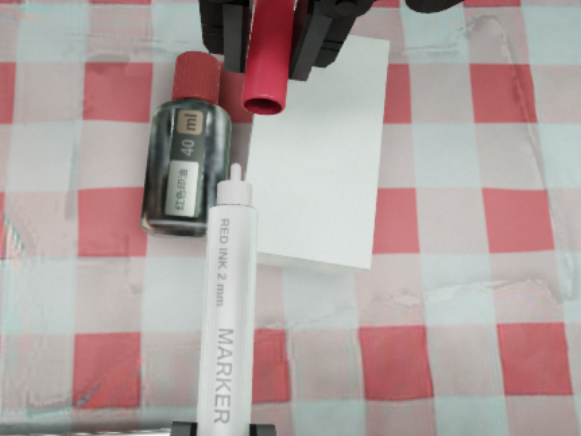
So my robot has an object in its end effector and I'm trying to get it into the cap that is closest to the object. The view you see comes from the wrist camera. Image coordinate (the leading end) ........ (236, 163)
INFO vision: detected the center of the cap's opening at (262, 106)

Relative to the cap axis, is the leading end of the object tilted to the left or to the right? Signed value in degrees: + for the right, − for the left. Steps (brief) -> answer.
Leading end at (236, 163)
50 mm back along its center line: (227, 332)
If it were straight, that would be at (214, 331)
The difference has a component of 13.2 px to the right
At about 3.52 px/mm, that's 13.2 / 3.52 = 3.8 mm
Its rear end leans asin(3.8 / 50) = 4° that way, so its leading end points to the left
Final answer: -4
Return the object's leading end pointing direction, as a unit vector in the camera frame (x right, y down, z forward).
[0.05, -0.98, 0.19]
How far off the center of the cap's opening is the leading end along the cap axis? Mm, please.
19.1 mm
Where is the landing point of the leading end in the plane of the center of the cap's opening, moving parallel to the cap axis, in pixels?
(243, 104)
